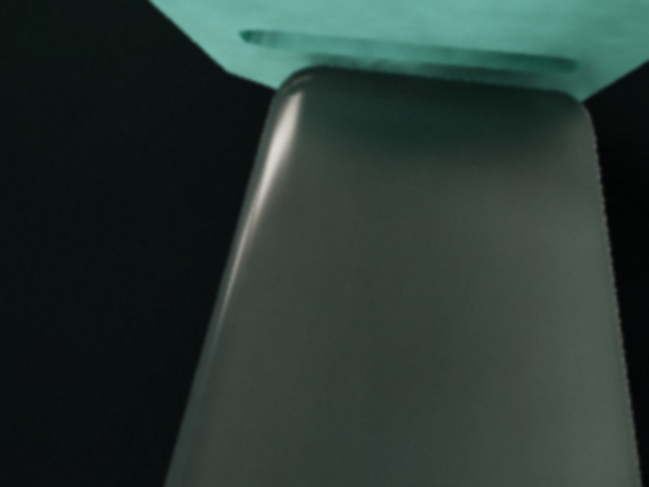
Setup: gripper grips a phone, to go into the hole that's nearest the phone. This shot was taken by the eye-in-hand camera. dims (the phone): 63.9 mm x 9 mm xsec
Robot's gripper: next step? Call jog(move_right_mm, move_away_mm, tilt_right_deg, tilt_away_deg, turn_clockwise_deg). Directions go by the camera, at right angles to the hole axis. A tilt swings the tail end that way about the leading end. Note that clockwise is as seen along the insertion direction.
jog(-5.0, -10.3, 0, 8, -1)
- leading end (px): (441, 80)
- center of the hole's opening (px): (418, 53)
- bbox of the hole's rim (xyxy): [243, 30, 585, 72]
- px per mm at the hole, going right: 5.2
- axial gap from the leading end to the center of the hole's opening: 2 mm
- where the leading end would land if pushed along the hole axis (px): (442, 71)
